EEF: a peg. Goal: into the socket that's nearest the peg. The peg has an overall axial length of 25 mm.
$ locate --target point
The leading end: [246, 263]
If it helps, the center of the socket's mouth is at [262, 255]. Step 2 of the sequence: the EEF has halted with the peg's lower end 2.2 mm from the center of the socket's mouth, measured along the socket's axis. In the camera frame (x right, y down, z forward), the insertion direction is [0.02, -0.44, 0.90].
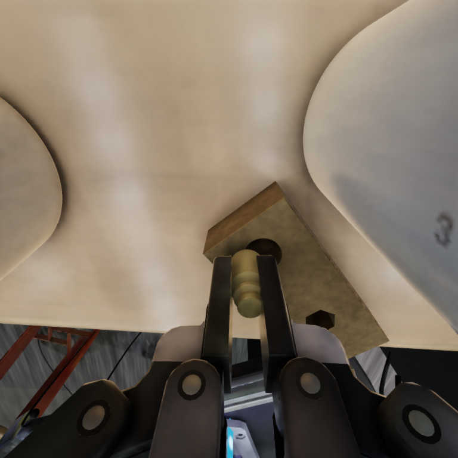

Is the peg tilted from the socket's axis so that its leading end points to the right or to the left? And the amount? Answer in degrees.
0.1 degrees right
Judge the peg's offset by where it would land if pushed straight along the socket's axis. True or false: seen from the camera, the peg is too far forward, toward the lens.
False
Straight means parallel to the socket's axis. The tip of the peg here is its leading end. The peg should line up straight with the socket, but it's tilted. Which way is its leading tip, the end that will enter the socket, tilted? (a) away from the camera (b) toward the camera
a
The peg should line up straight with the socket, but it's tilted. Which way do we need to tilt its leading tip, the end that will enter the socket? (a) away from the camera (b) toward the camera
b
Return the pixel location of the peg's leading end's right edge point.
[263, 261]
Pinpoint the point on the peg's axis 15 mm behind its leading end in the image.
[248, 286]
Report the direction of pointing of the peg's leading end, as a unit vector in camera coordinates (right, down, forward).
[0.03, -0.41, 0.91]
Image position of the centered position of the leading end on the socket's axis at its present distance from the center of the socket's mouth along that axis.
[263, 258]
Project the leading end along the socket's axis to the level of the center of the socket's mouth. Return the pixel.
[246, 260]
